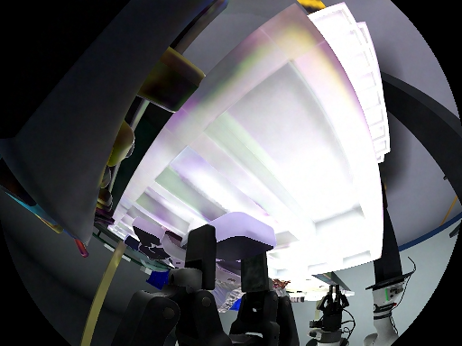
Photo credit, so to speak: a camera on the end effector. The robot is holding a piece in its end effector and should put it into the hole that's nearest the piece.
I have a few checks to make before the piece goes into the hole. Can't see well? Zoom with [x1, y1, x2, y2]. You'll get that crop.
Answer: [90, 30, 330, 270]
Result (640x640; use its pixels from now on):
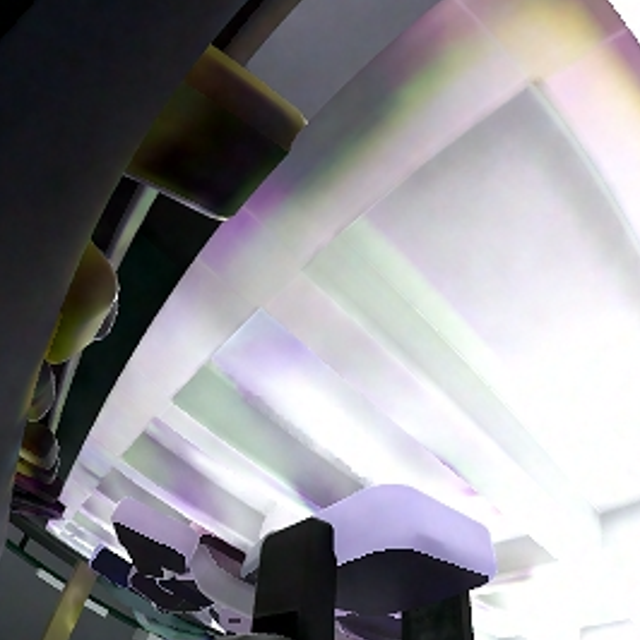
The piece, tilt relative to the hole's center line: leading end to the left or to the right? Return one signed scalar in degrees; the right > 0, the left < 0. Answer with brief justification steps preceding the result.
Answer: Leading end at [381, 536]
10 mm back along its center line: [383, 570]
If it were straight, that would be at [373, 569]
The difference has a component of 10.4 px to the right
At about 3.87 px/mm, that's 10.4 / 3.87 = 2.7 mm
Its rear end leans asin(2.7 / 10) = 16° that way, so its leading end points to the left
=> -16
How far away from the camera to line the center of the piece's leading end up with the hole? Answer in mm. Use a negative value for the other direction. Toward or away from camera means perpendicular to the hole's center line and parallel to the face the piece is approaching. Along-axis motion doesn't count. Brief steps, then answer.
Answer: Leading end at [381, 536], hole at [390, 499]
Gap along the axis ≈ 16.4 mm
Pushed straight in, it lands at [393, 486]
Its miss has a component of 13.2 px nearer to the camera
Scale that way ≈ 1.66 px/mm
Offset = 13.2 / 1.66 = 8.0 mm
=> +8.0
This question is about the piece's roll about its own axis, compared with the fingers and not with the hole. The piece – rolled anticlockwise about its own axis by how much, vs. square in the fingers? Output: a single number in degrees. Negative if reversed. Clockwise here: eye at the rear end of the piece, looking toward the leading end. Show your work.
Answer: Across its leading end, its midline runs from [323, 560] to [453, 503]
Square in the fingers, that would run from [324, 560] to [452, 502]
So it's rolled about 1° clockwise
=> -1
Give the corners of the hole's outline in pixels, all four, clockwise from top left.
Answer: [258, 305], [563, 564], [453, 583], [171, 396]
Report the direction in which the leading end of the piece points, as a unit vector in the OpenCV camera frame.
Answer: [-0.05, -0.70, 0.71]
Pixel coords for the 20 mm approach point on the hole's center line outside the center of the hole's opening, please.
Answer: [376, 558]
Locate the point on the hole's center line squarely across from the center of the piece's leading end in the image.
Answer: [379, 547]
